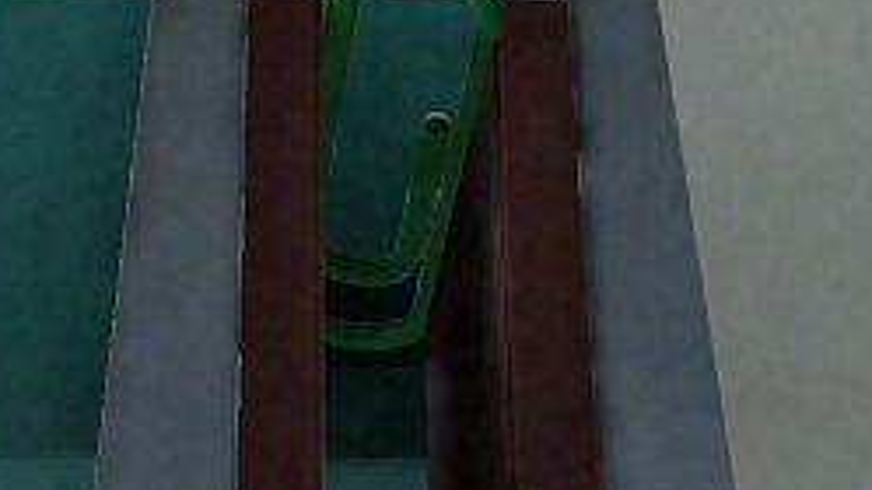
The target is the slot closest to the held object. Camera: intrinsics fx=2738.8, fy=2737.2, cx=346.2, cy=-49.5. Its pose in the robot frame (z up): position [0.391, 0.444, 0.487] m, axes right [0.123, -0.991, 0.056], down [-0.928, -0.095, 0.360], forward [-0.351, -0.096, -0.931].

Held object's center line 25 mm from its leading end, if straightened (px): [393, 39]
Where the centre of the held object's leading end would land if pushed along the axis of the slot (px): [339, 352]
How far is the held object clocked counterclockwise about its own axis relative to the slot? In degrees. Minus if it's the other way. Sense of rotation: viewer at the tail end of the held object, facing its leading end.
-12
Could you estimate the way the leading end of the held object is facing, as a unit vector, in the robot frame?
[-0.85, -0.04, -0.52]
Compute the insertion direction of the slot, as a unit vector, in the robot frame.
[-0.84, -0.05, -0.54]
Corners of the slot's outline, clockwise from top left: [212, 269], [460, 277], [464, 370], [210, 363]
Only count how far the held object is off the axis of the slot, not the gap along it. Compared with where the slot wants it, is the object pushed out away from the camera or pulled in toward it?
Pulled in
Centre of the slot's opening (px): [337, 319]
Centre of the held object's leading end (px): [341, 340]
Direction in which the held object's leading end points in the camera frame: [-0.10, 0.61, 0.79]
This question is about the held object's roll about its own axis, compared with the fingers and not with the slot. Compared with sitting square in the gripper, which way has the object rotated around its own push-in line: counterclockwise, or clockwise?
It has rotated clockwise, by 11 degrees.
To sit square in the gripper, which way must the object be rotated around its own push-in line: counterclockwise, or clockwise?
It must be rotated counterclockwise, by 11 degrees.
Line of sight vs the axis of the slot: 29°
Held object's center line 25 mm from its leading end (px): [400, 27]
